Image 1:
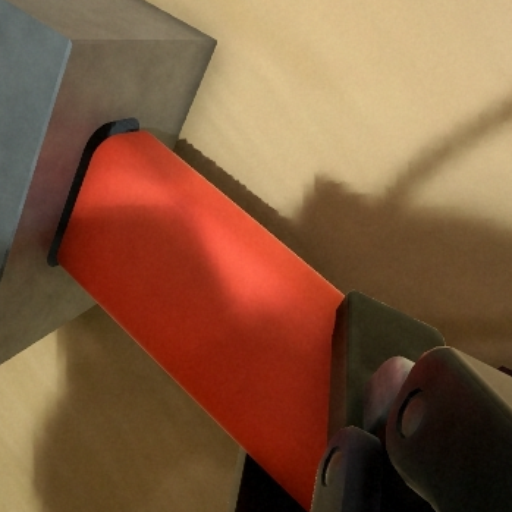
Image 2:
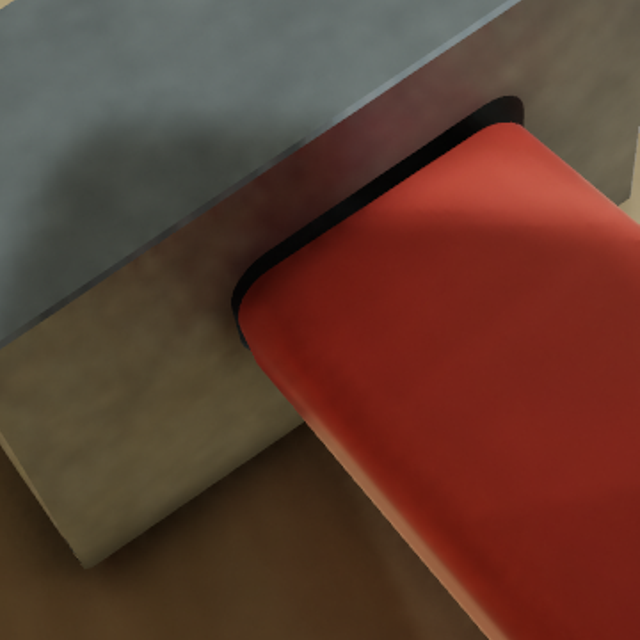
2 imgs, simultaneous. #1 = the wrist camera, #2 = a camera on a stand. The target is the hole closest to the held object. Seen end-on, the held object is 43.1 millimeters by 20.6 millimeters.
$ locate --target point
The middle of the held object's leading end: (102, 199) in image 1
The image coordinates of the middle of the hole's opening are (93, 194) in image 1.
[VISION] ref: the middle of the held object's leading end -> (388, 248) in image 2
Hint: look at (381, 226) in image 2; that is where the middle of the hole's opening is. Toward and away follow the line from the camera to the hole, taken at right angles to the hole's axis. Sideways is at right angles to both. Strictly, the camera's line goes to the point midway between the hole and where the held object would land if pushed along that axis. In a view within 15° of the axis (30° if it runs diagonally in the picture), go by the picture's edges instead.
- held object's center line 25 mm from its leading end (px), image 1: (167, 258)
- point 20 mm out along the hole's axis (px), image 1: (152, 235)
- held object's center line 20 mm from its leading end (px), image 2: (489, 350)
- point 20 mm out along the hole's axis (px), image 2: (489, 335)
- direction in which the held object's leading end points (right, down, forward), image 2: [-0.40, -0.58, 0.71]
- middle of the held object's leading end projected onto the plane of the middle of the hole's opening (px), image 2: (376, 237)
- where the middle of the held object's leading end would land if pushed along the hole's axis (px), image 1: (96, 195)
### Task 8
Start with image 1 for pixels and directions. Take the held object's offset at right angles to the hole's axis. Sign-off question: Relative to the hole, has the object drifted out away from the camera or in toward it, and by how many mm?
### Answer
Out away from the camera, 2 mm
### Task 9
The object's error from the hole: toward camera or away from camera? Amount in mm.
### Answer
Away from camera, 2 mm.
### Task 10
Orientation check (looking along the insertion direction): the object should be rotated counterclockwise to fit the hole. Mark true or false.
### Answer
False
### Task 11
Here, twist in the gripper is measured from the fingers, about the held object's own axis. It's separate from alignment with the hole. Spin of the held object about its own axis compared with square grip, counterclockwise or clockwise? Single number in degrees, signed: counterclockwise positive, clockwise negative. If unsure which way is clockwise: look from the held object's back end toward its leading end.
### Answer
1
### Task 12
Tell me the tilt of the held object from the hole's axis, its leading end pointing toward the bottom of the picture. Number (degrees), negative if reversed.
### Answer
-7
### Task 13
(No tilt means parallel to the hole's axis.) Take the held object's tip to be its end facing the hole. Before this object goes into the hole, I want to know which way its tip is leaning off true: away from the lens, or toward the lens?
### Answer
Away from the lens
